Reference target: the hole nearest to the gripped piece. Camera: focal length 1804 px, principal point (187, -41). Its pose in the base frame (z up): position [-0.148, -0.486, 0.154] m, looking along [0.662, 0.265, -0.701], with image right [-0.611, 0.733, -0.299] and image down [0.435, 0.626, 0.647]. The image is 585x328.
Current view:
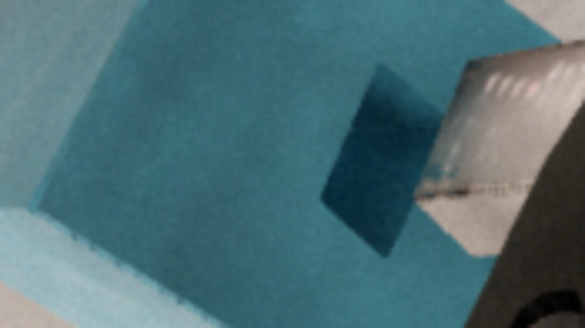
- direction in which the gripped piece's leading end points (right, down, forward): [-0.50, 0.14, 0.86]
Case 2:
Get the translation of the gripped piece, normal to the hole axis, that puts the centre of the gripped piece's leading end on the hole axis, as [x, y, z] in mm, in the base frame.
[-1.4, 3.9, -3.0]
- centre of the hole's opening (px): (383, 159)
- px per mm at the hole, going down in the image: 10.6
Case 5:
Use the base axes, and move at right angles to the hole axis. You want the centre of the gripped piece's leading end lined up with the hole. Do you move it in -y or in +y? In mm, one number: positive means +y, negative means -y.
+4
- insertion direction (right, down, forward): [-0.43, 0.12, 0.90]
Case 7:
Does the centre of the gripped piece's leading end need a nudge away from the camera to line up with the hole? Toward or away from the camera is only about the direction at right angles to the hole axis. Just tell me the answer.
yes
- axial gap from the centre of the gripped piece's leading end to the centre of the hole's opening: 22 mm
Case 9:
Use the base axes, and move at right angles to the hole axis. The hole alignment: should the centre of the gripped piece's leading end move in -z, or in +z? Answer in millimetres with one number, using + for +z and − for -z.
-3
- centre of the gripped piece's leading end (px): (468, 157)
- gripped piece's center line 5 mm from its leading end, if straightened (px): (503, 156)
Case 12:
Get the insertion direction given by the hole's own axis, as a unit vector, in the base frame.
[0.91, 0.00, -0.42]
